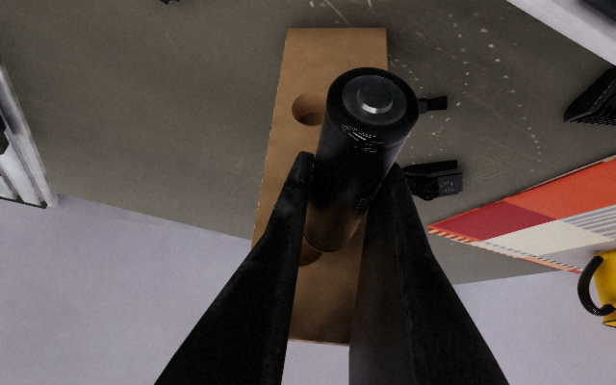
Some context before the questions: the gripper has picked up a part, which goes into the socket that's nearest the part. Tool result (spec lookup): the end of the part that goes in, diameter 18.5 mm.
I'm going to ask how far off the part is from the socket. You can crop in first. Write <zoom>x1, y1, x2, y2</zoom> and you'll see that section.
<zoom>210, 110, 430, 330</zoom>
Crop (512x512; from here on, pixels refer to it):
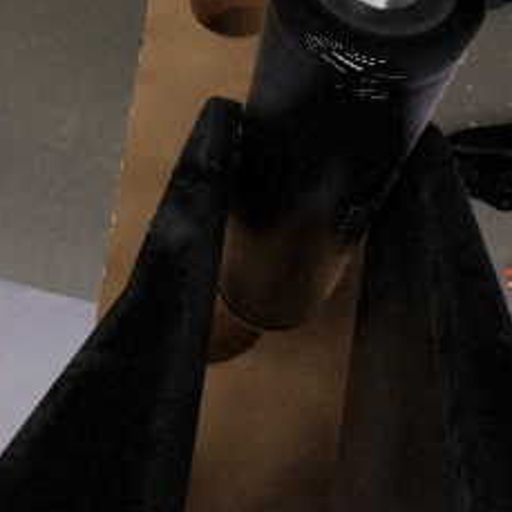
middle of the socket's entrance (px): [208, 302]
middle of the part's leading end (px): [271, 278]
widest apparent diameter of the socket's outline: 123 px
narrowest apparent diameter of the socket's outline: 117 px
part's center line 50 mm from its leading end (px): [340, 95]
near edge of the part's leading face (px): [283, 334]
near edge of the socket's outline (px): [219, 363]
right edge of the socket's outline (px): [269, 290]
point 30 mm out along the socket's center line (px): [185, 229]
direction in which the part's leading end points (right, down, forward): [-0.09, 0.47, 0.88]
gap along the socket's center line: 5 mm
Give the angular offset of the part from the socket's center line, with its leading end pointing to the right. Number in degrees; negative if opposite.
-10
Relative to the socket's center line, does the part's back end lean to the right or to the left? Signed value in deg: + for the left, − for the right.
-10
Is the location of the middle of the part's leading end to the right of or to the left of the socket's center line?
right
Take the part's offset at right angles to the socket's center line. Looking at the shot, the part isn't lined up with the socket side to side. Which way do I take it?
Left
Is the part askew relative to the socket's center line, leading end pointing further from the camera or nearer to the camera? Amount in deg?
0 deg
